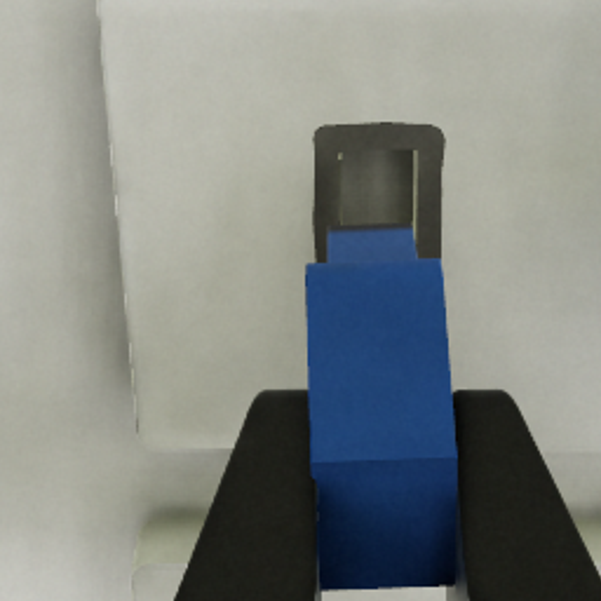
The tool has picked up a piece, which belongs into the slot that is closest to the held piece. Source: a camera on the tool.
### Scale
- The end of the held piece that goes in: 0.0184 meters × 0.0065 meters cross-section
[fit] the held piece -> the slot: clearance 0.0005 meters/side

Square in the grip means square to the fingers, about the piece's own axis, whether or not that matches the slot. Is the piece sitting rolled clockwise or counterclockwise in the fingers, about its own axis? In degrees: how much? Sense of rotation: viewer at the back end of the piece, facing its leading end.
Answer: 2° counterclockwise

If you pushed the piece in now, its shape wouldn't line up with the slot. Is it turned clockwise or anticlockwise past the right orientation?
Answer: It's turned anticlockwise past it.

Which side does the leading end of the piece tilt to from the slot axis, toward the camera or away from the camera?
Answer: Away

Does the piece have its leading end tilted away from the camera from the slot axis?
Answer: Yes

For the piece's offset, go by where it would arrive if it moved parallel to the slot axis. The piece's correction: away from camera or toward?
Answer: Away from the camera.

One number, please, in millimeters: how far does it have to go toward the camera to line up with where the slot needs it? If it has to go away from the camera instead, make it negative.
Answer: -4.8 mm

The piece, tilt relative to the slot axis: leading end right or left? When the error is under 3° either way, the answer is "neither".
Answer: neither

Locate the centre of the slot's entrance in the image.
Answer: (378, 240)

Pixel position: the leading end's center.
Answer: (373, 330)

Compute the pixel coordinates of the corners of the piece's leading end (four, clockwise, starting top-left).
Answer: (327, 225), (412, 222), (417, 428), (337, 431)

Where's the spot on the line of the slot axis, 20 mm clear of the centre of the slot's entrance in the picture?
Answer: (379, 354)

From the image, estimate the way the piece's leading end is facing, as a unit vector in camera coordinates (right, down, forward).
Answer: [-0.01, -0.40, 0.91]

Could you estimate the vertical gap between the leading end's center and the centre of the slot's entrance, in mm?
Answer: 24.0

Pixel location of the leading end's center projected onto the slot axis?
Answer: (380, 381)

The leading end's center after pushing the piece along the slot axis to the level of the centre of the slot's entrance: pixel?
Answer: (372, 195)
